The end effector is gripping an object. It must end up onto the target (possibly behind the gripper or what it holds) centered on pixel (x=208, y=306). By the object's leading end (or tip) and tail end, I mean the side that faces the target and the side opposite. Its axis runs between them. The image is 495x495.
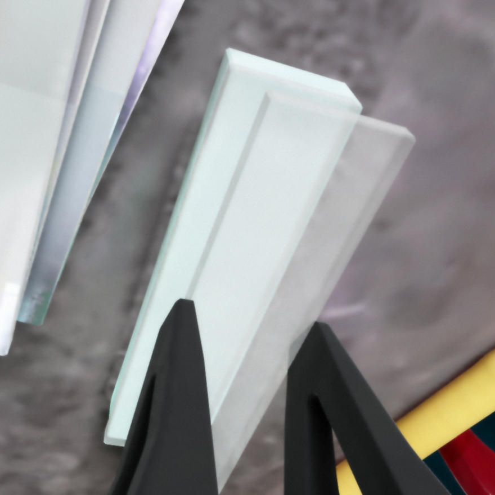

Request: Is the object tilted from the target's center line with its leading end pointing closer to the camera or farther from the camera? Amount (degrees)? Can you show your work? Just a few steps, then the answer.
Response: If it were straight, the object would be seen about 45° from end-on
It's seen about 46° from end-on
Its tail end leans 46 - 45 = 1° farther from the camera, so its leading end points closer to the camera
Answer: Closer, 1°
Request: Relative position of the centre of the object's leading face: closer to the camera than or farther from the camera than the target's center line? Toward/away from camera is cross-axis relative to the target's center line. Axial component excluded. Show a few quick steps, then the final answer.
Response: Leading end at x=232, y=336, target at x=208, y=306
Gap along the axis ≈ 11.7 mm
Pushed straight on, it lands at x=228, y=302
Its miss has a component of 1.9 px closer to the camera
Scale that way ≈ 3.01 px/mm
Offset = 1.9 / 3.01 = 0.6 mm
Answer: Closer
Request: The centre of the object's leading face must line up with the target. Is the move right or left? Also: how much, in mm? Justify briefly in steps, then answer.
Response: Leading end at x=232, y=336, target at x=208, y=306
Gap along the axis ≈ 11.7 mm
Pushed straight on, it lands at x=228, y=302
Its miss has a component of 20.2 px right
Scale that way ≈ 4.0 px/mm
Offset = 20.2 / 4.0 = 5.0 mm
Answer: Left, 5.0 mm
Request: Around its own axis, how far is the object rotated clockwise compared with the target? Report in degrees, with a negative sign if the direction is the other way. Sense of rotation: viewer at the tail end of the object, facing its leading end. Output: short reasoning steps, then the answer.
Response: Across its leading end, its midline runs from x=172, y=327 to x=289, y=345
Matched to the target, that would run from x=172, y=328 to x=289, y=344
So it's rolled about 1° clockwise
Answer: 1
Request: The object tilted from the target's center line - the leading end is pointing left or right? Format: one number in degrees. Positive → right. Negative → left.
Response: -3
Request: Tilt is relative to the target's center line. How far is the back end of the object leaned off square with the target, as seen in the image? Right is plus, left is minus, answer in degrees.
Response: 3°
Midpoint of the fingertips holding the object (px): x=244, y=322
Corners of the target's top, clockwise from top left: x=230, y=67, x=363, y=106, x=194, y=457, x=101, y=444
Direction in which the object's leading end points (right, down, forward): [-0.13, -0.54, 0.83]
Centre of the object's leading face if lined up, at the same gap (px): x=211, y=341
